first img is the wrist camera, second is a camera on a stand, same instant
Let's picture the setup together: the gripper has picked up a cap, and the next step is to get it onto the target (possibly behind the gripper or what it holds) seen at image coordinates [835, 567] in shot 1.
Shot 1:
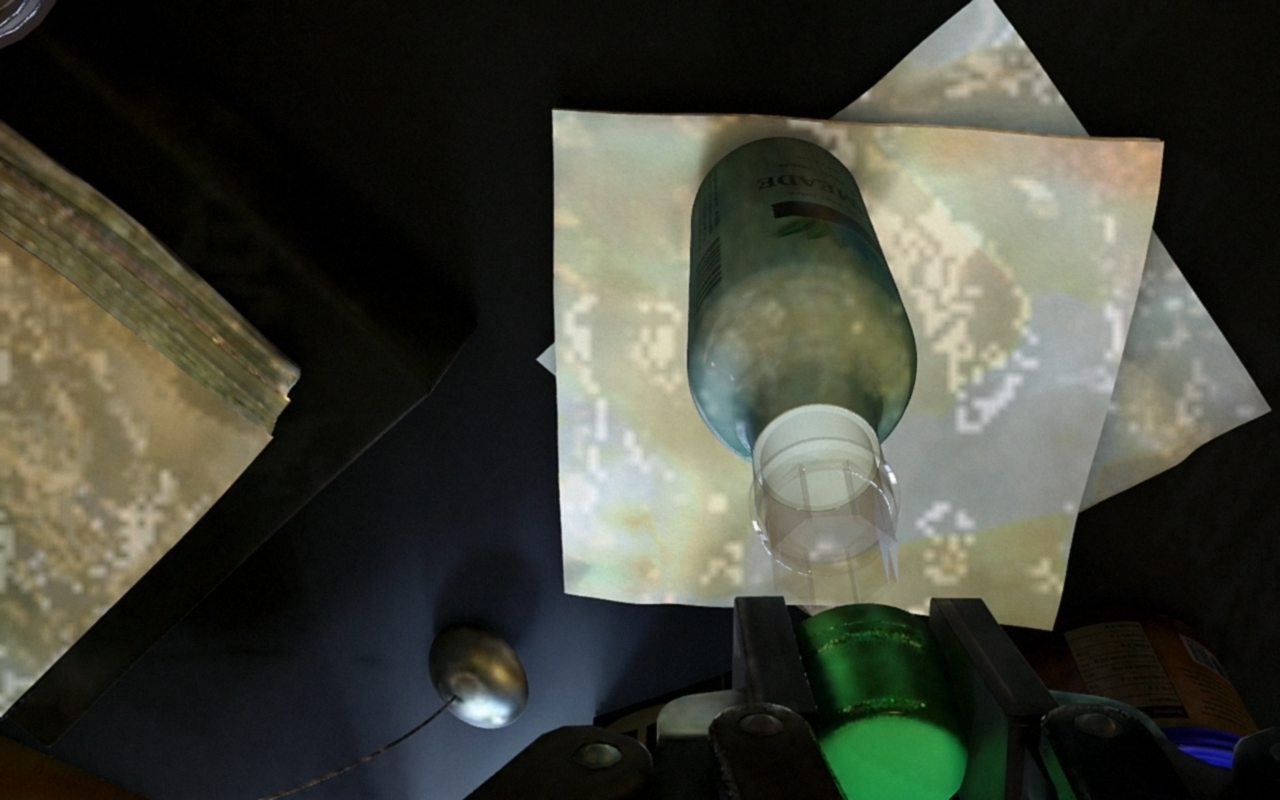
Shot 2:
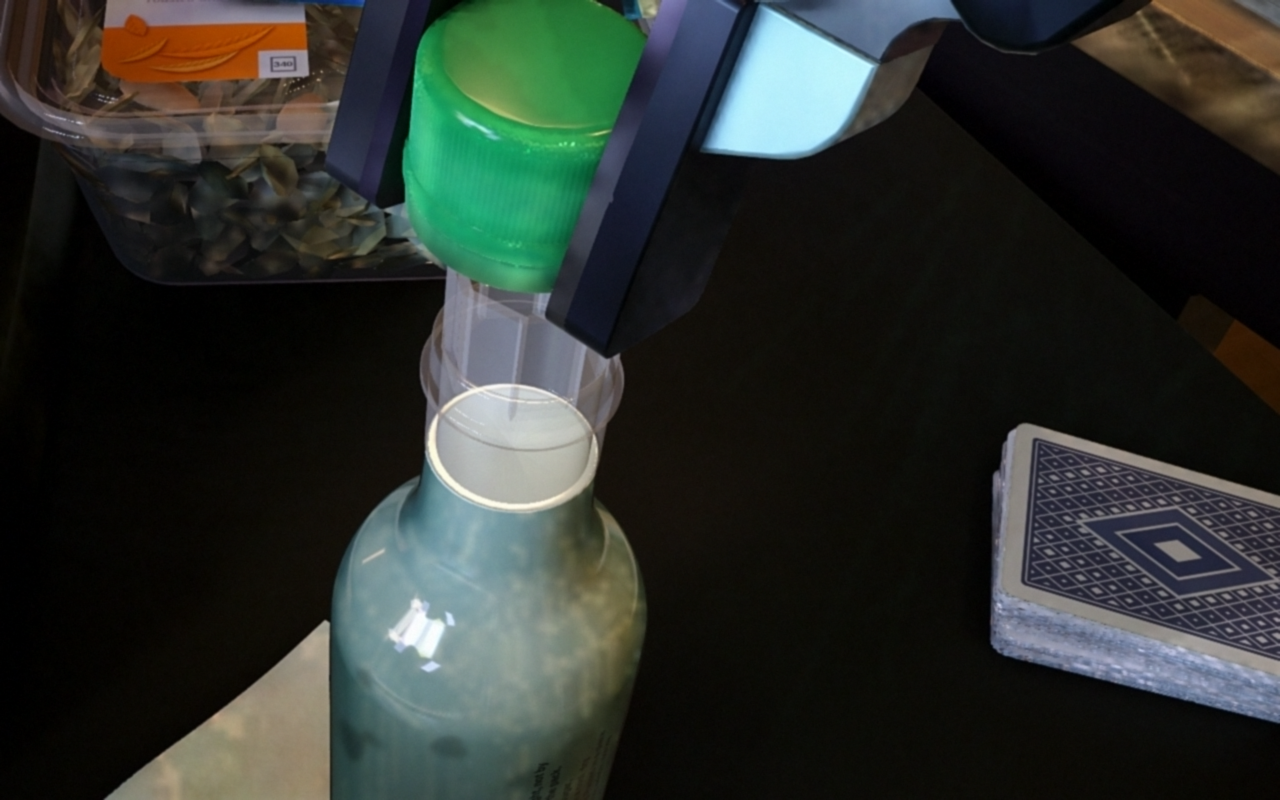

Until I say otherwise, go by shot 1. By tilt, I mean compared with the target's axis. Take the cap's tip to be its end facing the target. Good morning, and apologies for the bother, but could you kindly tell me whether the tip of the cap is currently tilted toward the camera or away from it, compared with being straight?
Toward
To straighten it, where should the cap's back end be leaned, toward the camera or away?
It should be leaned toward the camera.
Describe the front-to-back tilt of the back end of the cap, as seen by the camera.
Leaning away from the camera
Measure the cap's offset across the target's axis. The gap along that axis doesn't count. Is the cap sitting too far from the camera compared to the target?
Yes
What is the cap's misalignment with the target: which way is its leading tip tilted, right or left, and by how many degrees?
Left, 3.4 degrees
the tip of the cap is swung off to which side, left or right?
left
